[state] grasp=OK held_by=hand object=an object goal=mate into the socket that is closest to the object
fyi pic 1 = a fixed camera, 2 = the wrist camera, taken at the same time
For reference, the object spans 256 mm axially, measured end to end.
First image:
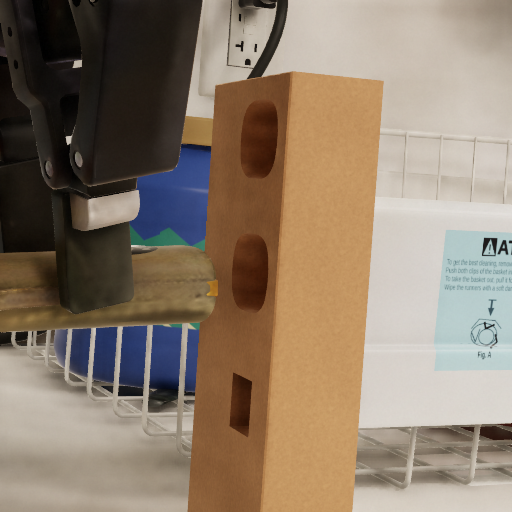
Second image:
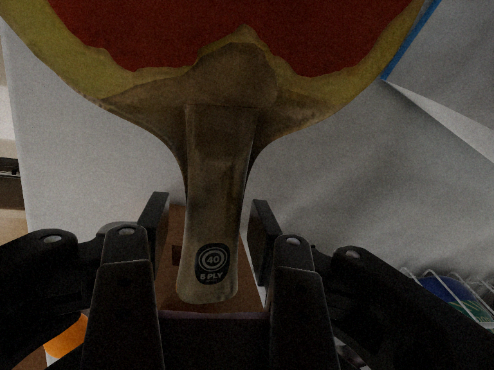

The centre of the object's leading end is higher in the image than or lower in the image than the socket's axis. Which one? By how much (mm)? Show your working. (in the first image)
Leading end at x=190, y=283, socket at x=249, y=272
Gap along the axis ≈ 19.8 mm
Pushed straight in, it lands at x=245, y=285
Its miss has a component of 13.2 px down in the image
Scale that way ≈ 2.91 px/mm
Offset = 13.2 / 2.91 = 4.5 mm
=> lower, 4.5 mm

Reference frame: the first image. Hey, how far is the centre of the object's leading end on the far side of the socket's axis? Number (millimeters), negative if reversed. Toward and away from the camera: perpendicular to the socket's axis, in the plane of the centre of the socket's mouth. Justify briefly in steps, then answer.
The first image: leading end at x=190, y=283, socket at x=249, y=272
The second image: leading end at x=207, y=286, socket at x=190, y=315
Let g be the gap along the axis, d the offset away from the first image's camera, and s the offset downward in the first image
s ≈ 4.5 mm
In the first image it looks 19.8 mm out along the axis: 0.94 g + 0.35 d = 19.8
In the second image it looks 0.5 mm across the axis (right is positive): 0.84 d - 0.55 s = 0.5
Solving: g = 19.7 mm, d = 3.5 mm
=> 3.5

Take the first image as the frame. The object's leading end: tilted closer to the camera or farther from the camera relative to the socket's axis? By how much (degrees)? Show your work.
If it were straight, the object would be seen about 72° from end-on
It's seen about 57° from end-on
Its rear end leans 72 - 57 = 15° closer to the camera, so its leading end points farther from the camera
=> farther, 15 deg

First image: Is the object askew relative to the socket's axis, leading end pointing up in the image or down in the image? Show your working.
Leading end at x=190, y=283
50 mm back along its center line: x=57, y=289
If it were straight, that would be at x=44, y=278
The difference has a component of 10.8 px down in the image
At about 3.13 px/mm, that's 10.8 / 3.13 = 3.5 mm
Its rear end leans asin(3.5 / 50) = 4° that way, so its leading end points up in the image
=> up
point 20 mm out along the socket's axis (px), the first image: x=193, y=270
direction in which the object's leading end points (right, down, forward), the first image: [0.81, -0.03, 0.59]
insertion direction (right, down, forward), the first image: [0.93, 0.04, 0.36]
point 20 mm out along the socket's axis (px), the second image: x=202, y=292
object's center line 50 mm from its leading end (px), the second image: x=215, y=212
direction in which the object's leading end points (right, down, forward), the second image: [-0.15, 0.87, 0.48]
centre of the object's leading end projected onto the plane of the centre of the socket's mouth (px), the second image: x=195, y=308
